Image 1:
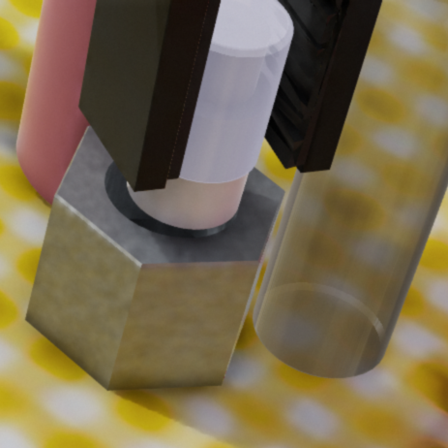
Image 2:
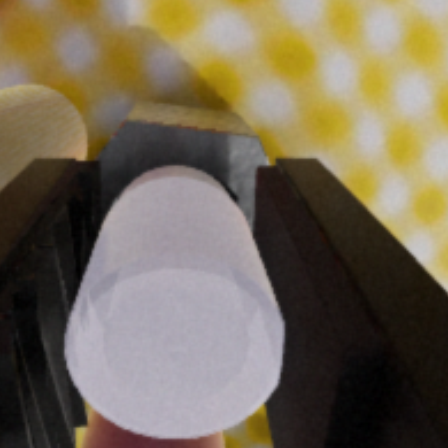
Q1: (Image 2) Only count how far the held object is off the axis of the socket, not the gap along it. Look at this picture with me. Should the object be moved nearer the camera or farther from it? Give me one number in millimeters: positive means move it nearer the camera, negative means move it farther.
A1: -3.3 mm

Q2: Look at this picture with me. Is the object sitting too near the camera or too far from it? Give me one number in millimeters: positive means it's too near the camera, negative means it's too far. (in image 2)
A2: +3.3 mm
